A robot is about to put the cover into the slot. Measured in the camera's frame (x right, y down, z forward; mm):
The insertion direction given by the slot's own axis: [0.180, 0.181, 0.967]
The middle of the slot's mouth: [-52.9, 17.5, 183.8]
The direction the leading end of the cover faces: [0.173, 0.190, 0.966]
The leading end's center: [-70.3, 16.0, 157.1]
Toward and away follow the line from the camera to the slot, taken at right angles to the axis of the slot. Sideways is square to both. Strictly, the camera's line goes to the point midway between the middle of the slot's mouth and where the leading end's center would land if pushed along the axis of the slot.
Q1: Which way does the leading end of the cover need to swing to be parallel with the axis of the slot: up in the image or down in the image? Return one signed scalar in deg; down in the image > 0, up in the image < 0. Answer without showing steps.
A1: -0.6
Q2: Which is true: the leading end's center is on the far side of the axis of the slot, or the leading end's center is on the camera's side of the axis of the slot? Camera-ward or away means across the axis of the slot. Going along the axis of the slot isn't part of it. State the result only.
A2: far side
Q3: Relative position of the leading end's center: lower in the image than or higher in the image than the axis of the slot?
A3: lower
